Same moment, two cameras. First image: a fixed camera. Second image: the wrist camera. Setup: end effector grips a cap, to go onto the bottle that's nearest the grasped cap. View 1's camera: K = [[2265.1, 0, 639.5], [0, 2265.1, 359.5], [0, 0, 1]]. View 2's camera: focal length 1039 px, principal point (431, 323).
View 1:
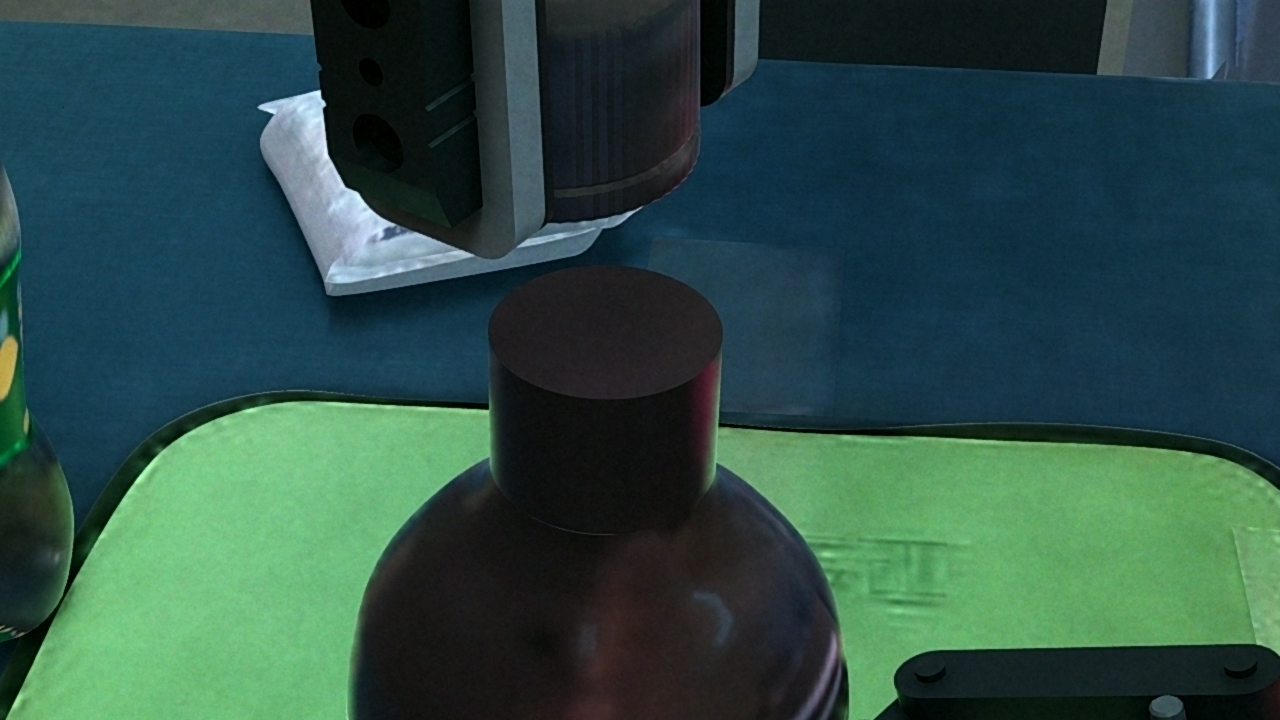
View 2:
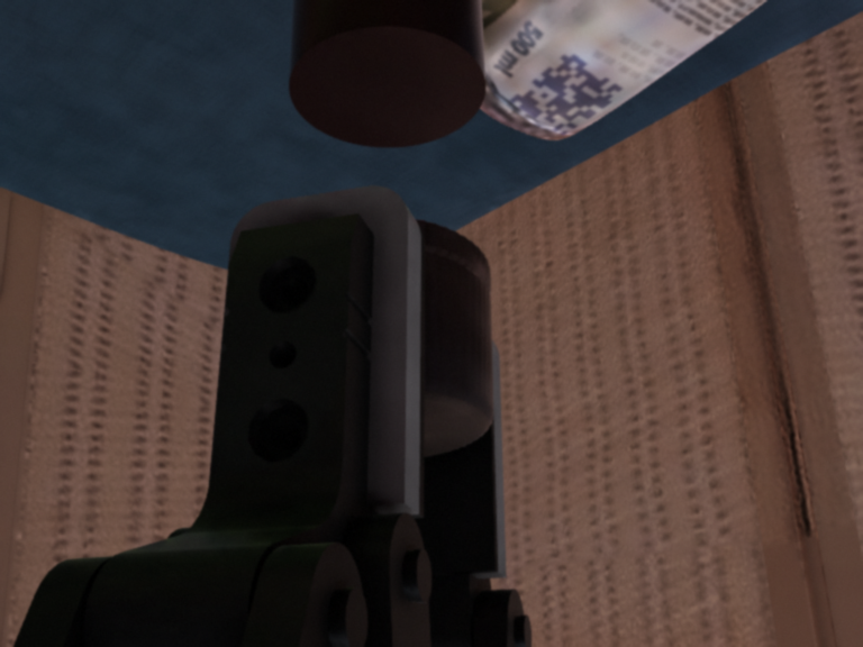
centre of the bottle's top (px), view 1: (605, 328)
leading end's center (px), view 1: (552, 149)
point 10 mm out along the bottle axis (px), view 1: (605, 257)
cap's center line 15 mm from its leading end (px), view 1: (549, 28)
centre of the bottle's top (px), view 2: (387, 92)
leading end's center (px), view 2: (370, 271)
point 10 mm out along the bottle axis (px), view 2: (387, 152)
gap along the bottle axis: 25 mm
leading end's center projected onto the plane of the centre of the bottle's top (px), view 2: (373, 116)
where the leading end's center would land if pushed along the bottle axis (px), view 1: (554, 336)
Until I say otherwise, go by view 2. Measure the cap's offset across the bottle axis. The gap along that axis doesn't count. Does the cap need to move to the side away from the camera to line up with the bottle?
No
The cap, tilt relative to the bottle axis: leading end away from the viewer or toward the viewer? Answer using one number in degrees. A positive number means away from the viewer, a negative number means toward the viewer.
-1
